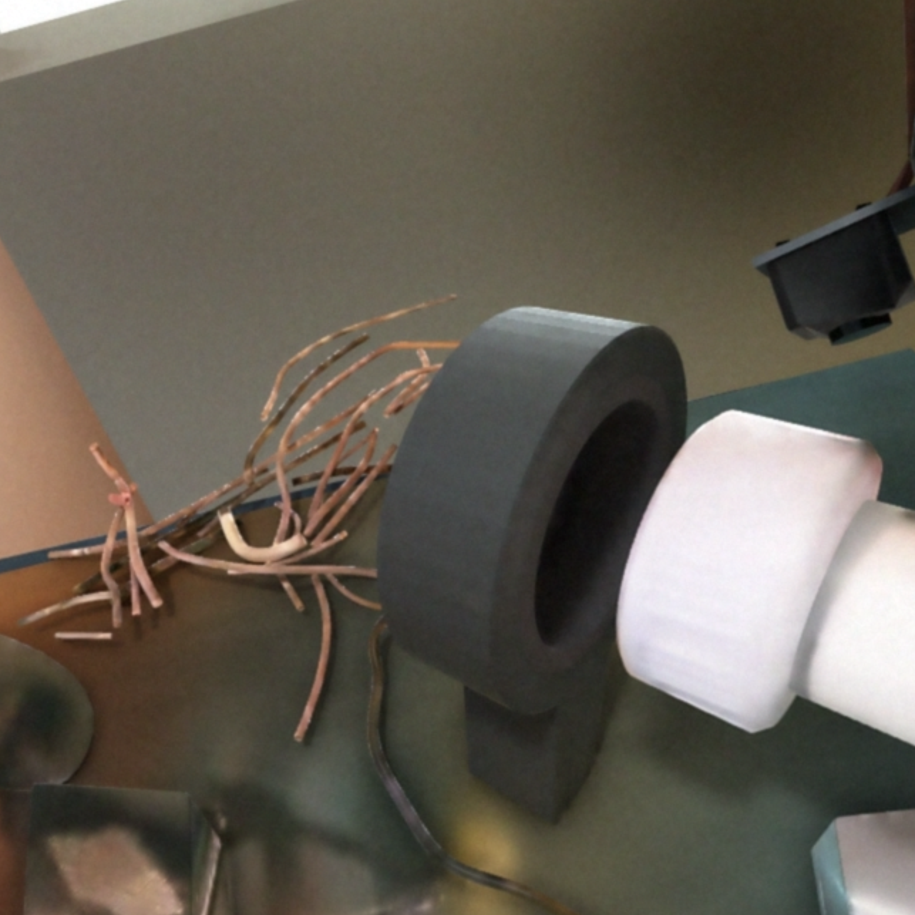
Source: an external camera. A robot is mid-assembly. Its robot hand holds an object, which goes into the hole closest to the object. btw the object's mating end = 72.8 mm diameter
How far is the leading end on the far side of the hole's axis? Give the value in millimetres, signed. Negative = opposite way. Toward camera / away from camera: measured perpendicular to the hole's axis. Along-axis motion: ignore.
-2.2
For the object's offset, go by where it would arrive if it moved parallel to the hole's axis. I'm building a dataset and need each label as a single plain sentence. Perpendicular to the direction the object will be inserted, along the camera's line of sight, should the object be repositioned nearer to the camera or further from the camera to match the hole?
It should be repositioned further from the camera.
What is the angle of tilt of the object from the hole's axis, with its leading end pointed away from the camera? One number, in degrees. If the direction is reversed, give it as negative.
1
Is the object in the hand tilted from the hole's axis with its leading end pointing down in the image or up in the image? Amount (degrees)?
1° up
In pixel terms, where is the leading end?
(678, 544)
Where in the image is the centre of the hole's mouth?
(603, 529)
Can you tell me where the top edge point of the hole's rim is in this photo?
(648, 403)
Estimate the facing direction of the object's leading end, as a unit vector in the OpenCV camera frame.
[-0.73, -0.31, 0.60]
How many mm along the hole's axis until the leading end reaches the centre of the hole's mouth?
21.1 mm
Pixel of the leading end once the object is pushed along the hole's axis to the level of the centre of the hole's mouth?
(604, 519)
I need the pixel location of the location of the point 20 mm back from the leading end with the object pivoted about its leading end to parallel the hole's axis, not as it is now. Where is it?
(759, 570)
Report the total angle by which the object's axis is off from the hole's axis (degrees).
1
